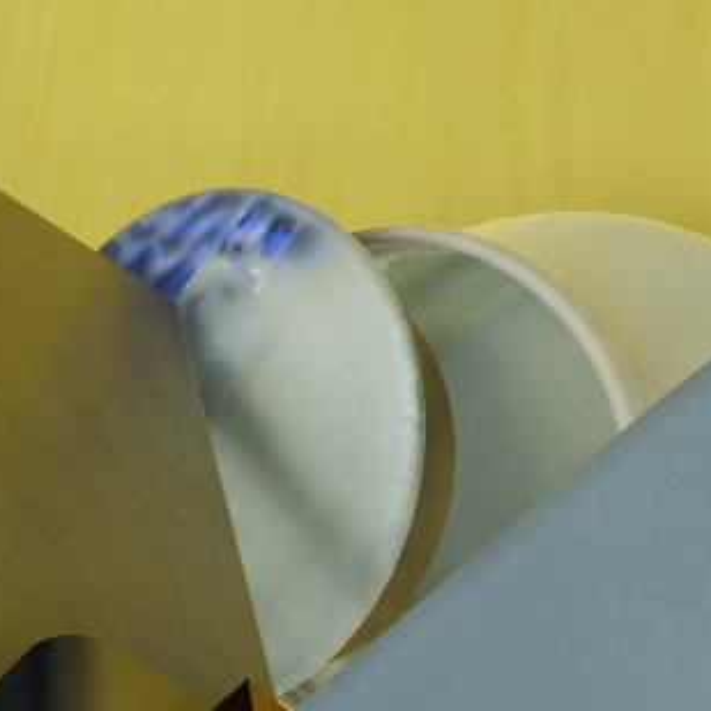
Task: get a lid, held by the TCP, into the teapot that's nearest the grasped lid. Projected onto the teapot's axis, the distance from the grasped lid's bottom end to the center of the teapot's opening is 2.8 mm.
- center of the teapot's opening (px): [371, 475]
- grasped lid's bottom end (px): [267, 458]
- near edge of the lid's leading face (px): [457, 481]
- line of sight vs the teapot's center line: 31.6°
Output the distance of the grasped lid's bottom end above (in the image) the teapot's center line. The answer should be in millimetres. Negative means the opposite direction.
0.5
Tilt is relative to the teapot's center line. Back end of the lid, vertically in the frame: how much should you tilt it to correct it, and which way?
4.6°, down
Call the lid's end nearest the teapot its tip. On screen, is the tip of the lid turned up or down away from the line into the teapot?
down
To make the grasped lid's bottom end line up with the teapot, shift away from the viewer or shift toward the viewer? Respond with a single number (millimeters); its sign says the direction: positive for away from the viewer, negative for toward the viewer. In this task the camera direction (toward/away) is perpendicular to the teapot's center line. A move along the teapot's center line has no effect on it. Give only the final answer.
-13.2
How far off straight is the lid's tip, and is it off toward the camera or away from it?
2.2°, toward the camera
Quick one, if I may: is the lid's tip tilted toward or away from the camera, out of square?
Toward
